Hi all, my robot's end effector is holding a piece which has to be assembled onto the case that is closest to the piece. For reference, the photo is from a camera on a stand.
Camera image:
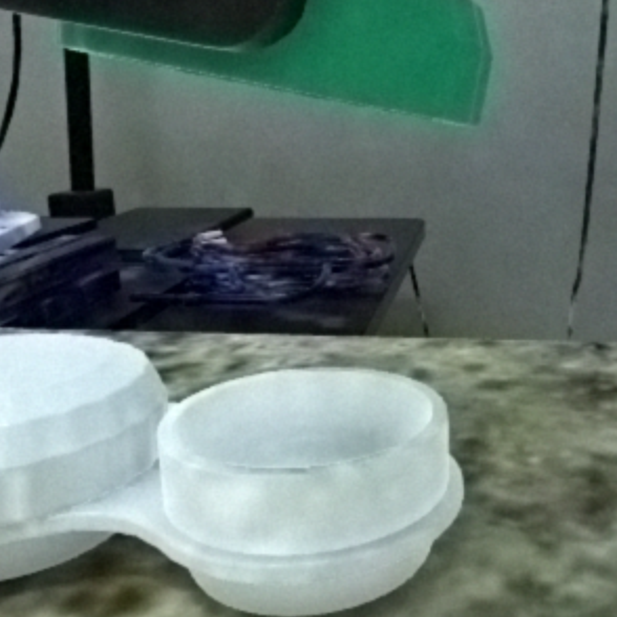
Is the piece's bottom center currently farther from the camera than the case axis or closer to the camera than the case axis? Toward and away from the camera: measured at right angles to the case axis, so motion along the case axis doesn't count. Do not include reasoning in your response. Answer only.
Closer
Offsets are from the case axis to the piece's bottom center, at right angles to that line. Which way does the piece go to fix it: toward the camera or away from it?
Away from the camera, 6.5 mm.
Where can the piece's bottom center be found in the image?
(281, 90)
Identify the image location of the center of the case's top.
(307, 411)
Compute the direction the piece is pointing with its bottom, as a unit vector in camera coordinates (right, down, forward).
[-0.19, 0.96, 0.20]
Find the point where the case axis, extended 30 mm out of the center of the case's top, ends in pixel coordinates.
(289, 87)
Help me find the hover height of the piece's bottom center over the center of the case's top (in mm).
29.8 mm
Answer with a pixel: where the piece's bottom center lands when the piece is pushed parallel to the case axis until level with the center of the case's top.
(301, 439)
